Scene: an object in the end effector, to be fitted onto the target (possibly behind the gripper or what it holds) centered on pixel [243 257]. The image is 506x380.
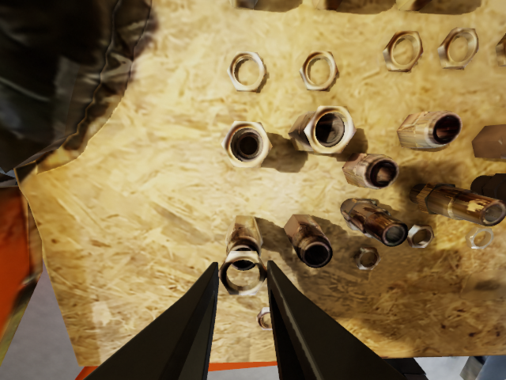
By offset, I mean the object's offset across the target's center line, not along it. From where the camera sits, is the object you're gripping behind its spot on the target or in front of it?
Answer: In front
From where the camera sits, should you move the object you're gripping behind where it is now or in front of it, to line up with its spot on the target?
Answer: Behind
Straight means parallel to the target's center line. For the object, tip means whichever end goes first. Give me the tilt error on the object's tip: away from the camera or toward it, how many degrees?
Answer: Away from the camera, 5°
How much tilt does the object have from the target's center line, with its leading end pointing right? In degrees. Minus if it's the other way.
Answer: -1
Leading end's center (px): [243, 271]
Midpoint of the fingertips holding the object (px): [243, 269]
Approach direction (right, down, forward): [-0.04, -0.23, 0.97]
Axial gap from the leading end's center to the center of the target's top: 16.4 mm
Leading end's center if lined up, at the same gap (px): [243, 273]
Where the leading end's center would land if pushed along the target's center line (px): [243, 255]
